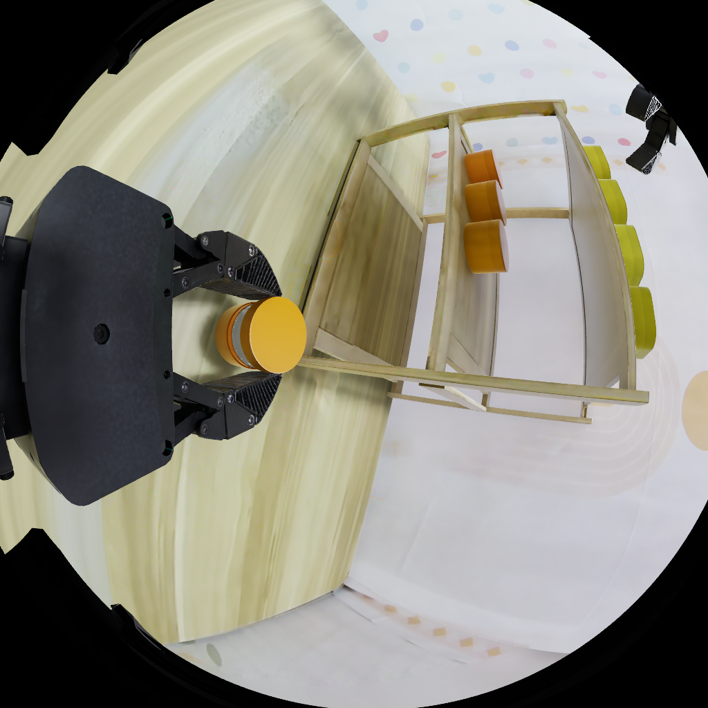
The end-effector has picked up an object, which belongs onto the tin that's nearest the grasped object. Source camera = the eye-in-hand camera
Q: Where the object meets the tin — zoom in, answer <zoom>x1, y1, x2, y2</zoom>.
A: <zoom>190, 260, 330, 400</zoom>
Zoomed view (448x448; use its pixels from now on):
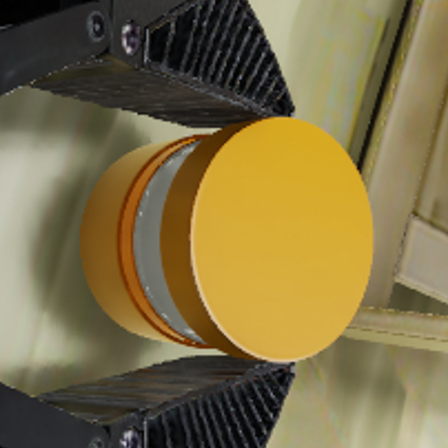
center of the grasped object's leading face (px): (257, 240)
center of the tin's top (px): (226, 241)
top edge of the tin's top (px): (228, 134)
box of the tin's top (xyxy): [131, 135, 309, 347]
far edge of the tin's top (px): (310, 241)
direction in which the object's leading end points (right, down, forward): [-0.84, -0.03, 0.55]
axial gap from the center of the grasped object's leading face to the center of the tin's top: 17 mm
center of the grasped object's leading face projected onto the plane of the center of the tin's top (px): (218, 240)
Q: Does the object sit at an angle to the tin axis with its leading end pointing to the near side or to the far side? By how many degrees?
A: 6° to the near side
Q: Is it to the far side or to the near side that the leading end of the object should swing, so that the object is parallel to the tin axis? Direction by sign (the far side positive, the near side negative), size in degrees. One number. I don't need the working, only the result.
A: +6
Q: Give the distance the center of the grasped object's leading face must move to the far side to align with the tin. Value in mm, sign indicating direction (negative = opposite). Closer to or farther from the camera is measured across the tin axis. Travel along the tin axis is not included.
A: +2
